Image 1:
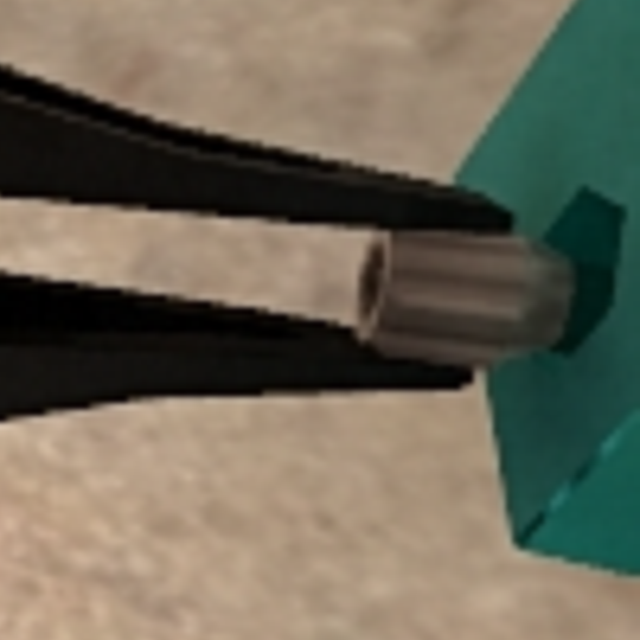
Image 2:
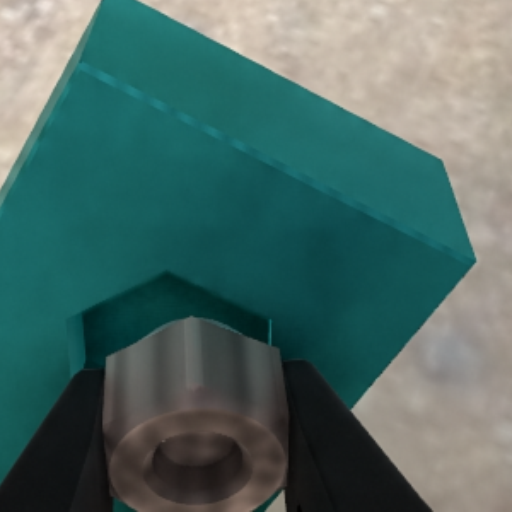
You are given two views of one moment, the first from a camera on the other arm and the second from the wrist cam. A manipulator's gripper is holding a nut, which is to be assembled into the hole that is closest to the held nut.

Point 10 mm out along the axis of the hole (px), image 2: (162, 429)

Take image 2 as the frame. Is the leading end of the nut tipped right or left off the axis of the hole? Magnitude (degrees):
Left, 6 degrees

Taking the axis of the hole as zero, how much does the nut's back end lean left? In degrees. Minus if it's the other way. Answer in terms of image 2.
-6

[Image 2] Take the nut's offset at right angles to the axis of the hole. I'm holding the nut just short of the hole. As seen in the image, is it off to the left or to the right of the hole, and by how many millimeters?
To the right, 3 mm

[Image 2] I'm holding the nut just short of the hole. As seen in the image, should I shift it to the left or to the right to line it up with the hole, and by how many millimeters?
To the left, 3 mm
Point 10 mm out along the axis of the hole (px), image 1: (450, 262)
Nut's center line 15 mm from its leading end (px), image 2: (197, 465)
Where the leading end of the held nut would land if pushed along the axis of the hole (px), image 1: (565, 303)
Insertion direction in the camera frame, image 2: [0.05, -0.45, 0.89]
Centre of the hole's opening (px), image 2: (169, 366)
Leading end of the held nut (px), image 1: (555, 302)
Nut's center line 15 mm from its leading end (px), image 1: (377, 281)

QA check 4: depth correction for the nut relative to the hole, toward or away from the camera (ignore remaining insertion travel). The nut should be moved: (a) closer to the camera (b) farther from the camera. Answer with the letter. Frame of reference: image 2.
b

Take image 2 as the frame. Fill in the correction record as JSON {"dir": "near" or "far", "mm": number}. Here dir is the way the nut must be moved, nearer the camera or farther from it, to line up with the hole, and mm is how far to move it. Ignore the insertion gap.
{"dir": "far", "mm": 2}
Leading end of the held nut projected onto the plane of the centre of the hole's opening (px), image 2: (193, 354)
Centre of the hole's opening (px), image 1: (567, 280)

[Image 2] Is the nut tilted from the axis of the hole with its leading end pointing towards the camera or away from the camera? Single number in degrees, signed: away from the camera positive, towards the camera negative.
-4

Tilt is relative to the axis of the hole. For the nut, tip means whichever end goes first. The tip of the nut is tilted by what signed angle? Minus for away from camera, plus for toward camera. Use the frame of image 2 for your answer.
+4°
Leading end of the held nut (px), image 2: (192, 358)

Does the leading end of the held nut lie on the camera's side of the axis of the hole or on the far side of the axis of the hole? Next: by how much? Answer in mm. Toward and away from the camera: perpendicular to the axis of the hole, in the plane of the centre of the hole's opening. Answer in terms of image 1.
Camera's side, 1 mm

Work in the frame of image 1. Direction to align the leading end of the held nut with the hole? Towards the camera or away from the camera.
Away
